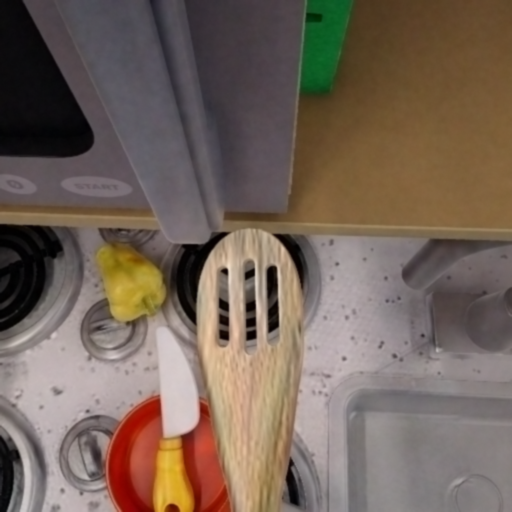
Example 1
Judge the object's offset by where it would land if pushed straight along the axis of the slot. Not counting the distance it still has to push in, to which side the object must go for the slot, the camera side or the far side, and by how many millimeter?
To the camera side, 7.9 mm.
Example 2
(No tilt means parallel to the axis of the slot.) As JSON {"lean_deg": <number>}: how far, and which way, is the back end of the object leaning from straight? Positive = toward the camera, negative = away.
{"lean_deg": -4}
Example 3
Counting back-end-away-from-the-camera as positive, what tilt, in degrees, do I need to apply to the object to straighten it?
-4 degrees
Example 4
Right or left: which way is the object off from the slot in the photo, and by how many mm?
Left, 11.4 mm
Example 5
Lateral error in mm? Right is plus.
-11.4 mm
